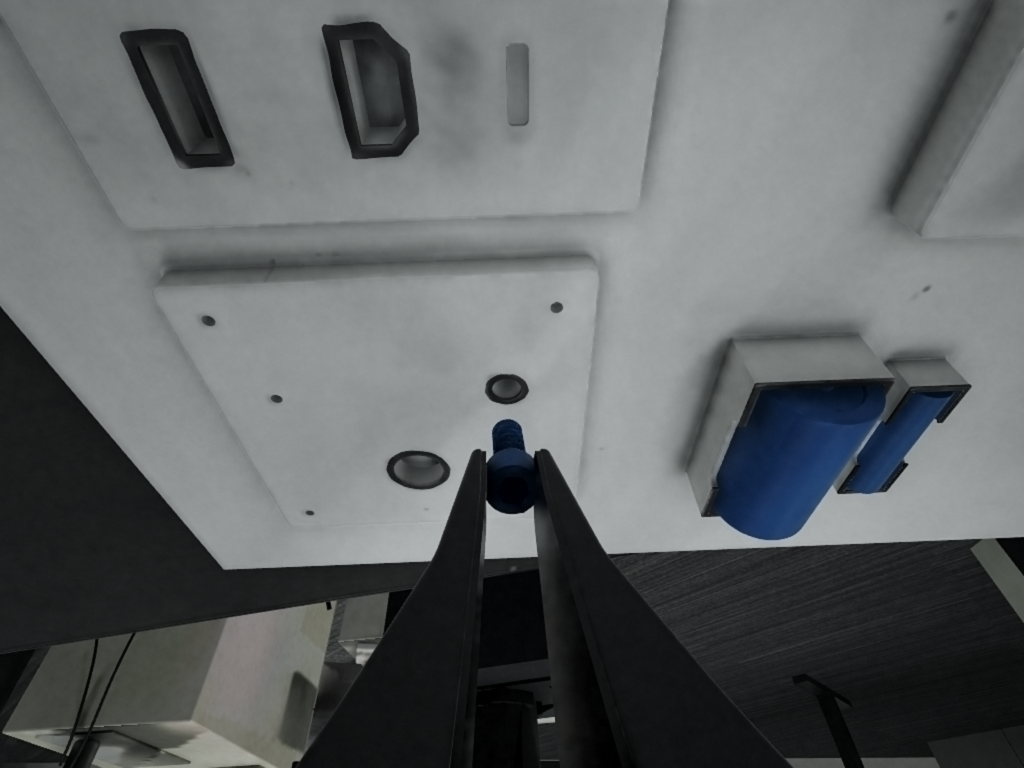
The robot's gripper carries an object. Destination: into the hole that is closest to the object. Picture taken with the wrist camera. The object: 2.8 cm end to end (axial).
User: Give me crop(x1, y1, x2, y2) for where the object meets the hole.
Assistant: crop(410, 340, 620, 550)
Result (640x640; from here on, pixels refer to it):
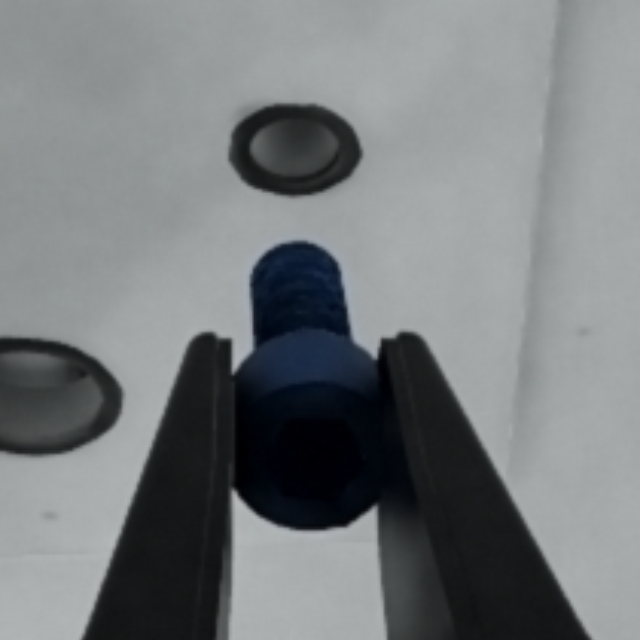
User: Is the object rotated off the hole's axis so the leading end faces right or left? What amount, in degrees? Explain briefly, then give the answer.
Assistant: Leading end at [295, 280]
20 mm back along its center line: [302, 394]
If it were straight, that would be at [301, 470]
The difference has a component of 3.0 px right
At about 12.76 px/mm, that's 3.0 / 12.76 = 0.2 mm
Its back end leans asin(0.2 / 20) = 1° that way, so its leading end points left
Answer: Left, 1 degree
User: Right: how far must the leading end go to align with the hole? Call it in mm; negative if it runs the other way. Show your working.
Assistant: Leading end at [295, 280], hole at [294, 151]
Gap along the axis ≈ 18.2 mm
Pushed straight in, it lands at [291, 138]
Its miss has a component of 2.7 px left
Scale that way ≈ 10.26 px/mm
Offset = 2.7 / 10.26 = 0.3 mm
Answer: 0.3
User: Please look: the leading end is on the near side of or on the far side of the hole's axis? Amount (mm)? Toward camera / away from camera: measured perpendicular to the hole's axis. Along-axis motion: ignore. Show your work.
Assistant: Leading end at [295, 280], hole at [294, 151]
Gap along the axis ≈ 18.2 mm
Pushed straight in, it lands at [291, 138]
Its miss has a component of 13.1 px to the near side
Scale that way ≈ 7.38 px/mm
Offset = 13.1 / 7.38 = 1.8 mm
Answer: Near side, 1.8 mm
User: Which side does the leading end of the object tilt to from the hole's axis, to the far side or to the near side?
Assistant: Far side
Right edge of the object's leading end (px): [342, 278]
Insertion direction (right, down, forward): [-0.03, -0.69, 0.72]
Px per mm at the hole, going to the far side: 7.3
